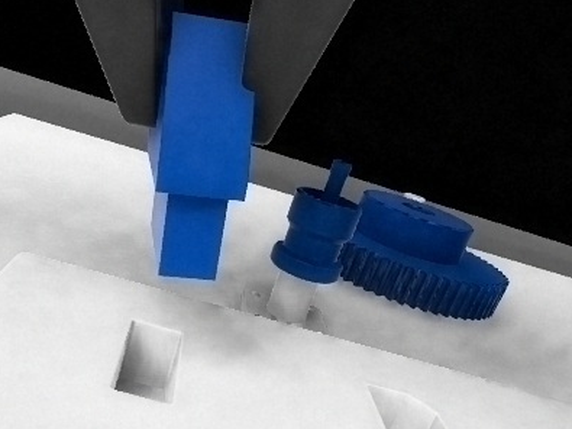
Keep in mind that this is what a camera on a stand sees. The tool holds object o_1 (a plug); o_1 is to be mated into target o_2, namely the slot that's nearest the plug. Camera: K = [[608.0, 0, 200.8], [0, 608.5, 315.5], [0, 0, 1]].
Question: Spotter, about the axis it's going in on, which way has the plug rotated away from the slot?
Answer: Counterclockwise
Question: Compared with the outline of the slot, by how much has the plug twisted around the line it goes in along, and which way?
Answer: Anticlockwise, 9°.
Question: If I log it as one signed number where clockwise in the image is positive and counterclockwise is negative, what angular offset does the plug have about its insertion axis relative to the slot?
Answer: -9°
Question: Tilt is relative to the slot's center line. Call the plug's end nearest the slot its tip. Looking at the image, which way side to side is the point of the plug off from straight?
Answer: Right
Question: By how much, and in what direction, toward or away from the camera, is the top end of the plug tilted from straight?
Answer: 2° toward the camera
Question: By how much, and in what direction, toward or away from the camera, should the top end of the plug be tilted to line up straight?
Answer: 2° away from the camera
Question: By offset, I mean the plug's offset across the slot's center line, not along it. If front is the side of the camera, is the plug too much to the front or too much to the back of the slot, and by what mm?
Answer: Too much to the back, 2 mm.
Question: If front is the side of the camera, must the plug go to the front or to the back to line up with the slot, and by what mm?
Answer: To the front, 2 mm.
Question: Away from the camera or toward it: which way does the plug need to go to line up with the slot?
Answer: toward
